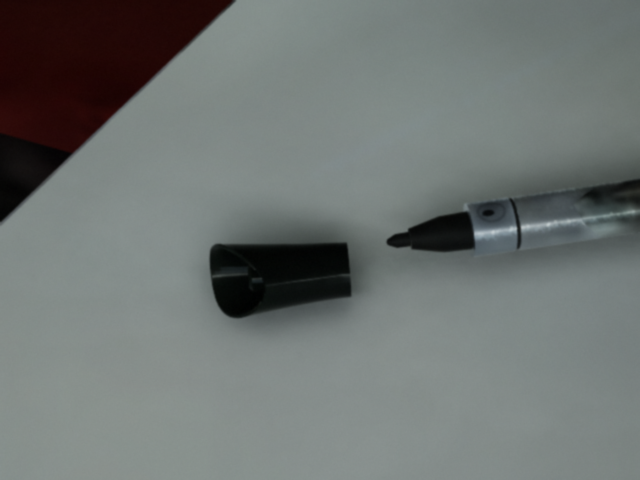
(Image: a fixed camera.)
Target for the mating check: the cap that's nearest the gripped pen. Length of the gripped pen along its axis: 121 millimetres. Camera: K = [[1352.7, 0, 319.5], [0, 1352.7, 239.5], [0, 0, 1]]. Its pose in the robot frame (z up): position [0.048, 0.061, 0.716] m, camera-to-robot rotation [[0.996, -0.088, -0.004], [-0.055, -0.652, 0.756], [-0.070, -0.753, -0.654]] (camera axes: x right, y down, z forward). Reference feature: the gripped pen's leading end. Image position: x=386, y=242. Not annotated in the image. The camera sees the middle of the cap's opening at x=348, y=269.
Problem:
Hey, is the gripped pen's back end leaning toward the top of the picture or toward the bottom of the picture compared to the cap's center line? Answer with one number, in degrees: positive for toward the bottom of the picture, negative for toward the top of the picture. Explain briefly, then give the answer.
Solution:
Leading end at x=386, y=242
50 mm back along its center line: x=558, y=217
If it were straight, that would be at x=562, y=229
The difference has a component of 12.3 px toward the top of the picture
At about 3.52 px/mm, that's 12.3 / 3.52 = 3.5 mm
Its back end leans asin(3.5 / 50) = 4° that way, so its leading end points toward the bottom of the picture
=> -4
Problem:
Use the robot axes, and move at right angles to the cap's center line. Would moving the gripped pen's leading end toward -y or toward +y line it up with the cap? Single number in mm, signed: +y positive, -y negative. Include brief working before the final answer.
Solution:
Move toward the bottom of the picture ≈ 6.9 mm, along [-0.01, -0.67, -0.75]
Move away from the viewer ≈ -2.3 mm, along [-0.01, 0.75, -0.67]
y: 6.9 × -0.67 + -2.3 × 0.75 = -6.3 mm
=> -6.3
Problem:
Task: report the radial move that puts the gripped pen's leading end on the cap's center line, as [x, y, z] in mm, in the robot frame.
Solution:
[-0.1, -6.3, -3.6]
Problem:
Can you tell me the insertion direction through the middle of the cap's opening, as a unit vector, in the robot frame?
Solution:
[-1.00, 0.00, 0.02]
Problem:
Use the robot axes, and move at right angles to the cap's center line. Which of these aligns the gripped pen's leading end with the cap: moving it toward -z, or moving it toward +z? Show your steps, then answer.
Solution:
Move toward the bottom of the picture ≈ 6.9 mm, along [-0.01, -0.67, -0.75]
Move away from the viewer ≈ -2.3 mm, along [-0.01, 0.75, -0.67]
z: 6.9 × -0.75 + -2.3 × -0.67 = -3.6 mm
=> -z
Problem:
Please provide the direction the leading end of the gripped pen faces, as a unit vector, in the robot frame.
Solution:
[-1.00, -0.09, 0.00]
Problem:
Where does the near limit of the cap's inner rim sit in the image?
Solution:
x=349, y=269
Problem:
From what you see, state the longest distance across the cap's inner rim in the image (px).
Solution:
48
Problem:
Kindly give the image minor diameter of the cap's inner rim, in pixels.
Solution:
1
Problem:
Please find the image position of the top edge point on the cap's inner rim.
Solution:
x=347, y=245
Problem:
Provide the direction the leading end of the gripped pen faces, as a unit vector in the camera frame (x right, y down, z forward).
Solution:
[-0.99, 0.14, -0.06]
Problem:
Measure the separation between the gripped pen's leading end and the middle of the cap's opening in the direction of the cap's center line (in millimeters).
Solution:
11.2
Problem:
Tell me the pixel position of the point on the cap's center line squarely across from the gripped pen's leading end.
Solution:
x=388, y=266
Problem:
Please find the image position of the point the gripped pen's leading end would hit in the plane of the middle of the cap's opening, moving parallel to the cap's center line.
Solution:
x=346, y=245
